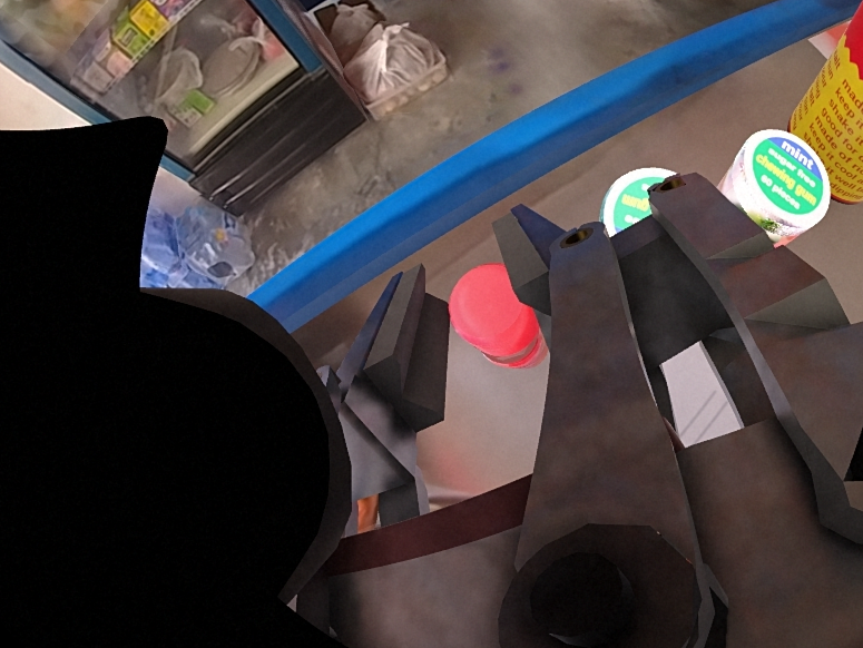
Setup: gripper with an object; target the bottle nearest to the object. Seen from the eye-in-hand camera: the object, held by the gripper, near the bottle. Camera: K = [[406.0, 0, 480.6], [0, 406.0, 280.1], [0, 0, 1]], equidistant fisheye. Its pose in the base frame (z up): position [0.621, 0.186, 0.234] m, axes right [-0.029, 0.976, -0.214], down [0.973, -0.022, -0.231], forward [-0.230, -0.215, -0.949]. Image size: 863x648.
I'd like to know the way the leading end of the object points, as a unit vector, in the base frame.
[0.15, 0.13, -0.98]
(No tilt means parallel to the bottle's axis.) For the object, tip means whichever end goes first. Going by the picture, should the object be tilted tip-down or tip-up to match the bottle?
tip-up
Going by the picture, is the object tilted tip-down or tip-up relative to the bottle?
tip-down
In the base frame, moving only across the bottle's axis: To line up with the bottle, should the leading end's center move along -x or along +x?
+x
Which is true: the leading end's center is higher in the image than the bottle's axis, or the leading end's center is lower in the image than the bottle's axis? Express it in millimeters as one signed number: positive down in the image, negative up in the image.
-3
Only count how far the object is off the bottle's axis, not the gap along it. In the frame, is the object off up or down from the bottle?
up
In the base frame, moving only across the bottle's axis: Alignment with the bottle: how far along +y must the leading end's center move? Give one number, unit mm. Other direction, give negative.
-2
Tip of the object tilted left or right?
Right
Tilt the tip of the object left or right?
Left
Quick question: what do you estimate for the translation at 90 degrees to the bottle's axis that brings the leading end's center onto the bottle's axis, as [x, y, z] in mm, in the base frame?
[2.9, -2.2, 0.0]
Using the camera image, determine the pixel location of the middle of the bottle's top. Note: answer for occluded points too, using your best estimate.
[498, 326]
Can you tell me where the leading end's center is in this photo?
[503, 317]
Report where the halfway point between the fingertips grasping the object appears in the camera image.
[470, 267]
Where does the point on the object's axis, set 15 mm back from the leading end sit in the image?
[490, 304]
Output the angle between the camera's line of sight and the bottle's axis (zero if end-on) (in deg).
12
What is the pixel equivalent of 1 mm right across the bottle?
2.7
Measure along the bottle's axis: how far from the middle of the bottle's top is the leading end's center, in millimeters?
Hard to tell from nearly end-on: about 0 to 10 mm. A look from the side would settle it.
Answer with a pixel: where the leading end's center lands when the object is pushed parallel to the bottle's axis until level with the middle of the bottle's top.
[504, 318]
